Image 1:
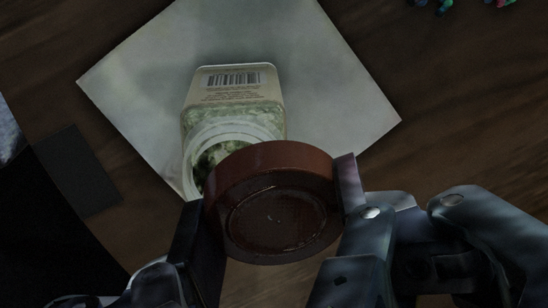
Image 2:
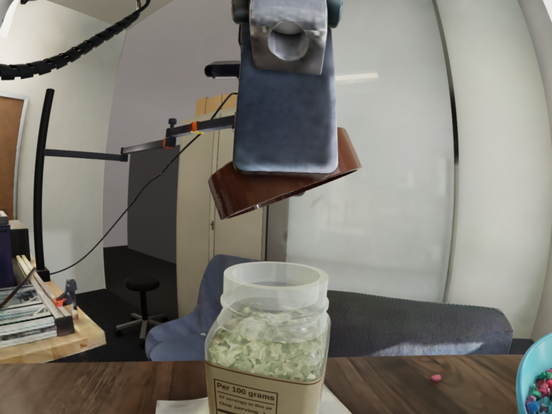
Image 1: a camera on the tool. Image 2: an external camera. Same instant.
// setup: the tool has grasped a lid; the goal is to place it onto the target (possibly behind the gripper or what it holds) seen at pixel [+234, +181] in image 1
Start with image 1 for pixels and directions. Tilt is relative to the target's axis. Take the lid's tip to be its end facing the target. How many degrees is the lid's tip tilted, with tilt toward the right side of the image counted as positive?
-5°

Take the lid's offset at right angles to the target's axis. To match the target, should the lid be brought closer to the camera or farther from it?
Farther

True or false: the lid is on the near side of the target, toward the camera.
True

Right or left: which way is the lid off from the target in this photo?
It's off to the right.

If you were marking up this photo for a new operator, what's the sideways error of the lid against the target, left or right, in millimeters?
Right, 13 mm

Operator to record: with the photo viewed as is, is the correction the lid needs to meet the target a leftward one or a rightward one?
Leftward

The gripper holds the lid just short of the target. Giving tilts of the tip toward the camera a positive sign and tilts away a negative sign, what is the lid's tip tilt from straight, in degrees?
+23°
